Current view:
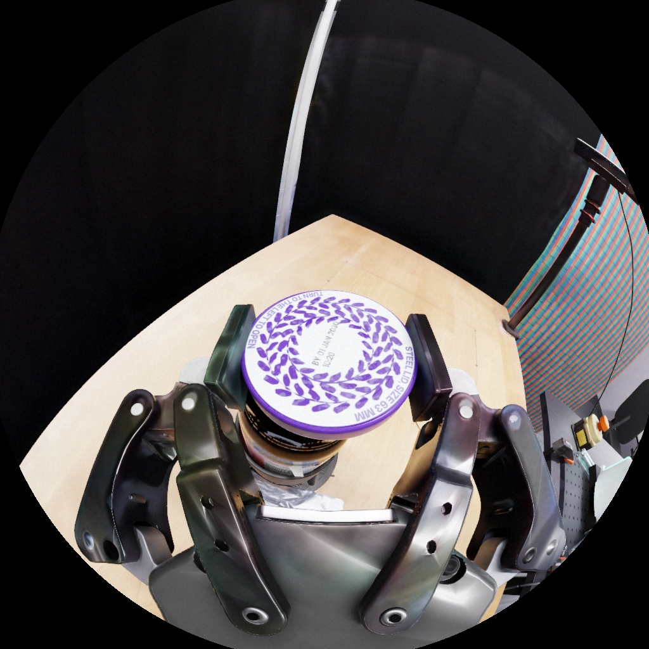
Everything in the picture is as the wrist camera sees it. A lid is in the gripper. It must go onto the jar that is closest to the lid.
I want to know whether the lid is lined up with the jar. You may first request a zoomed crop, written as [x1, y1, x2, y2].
[170, 230, 440, 500]
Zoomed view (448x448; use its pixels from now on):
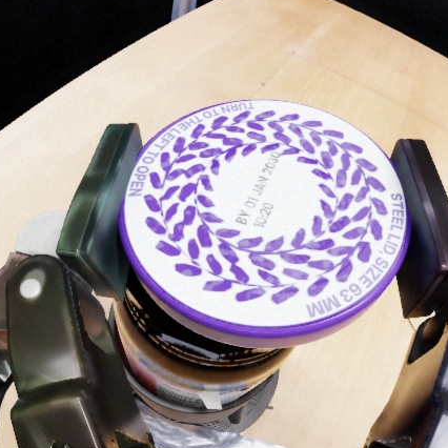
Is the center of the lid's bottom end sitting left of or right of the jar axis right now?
right
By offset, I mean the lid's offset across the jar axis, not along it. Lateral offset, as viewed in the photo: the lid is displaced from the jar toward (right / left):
Right
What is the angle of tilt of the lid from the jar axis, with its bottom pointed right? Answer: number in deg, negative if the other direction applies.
11
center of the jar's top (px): (225, 253)
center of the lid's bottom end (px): (264, 214)
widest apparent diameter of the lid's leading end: 272 px
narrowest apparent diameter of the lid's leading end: 224 px
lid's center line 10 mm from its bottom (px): (266, 187)
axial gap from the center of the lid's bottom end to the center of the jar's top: 24.0 mm
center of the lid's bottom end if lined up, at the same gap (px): (241, 206)
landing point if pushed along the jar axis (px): (244, 260)
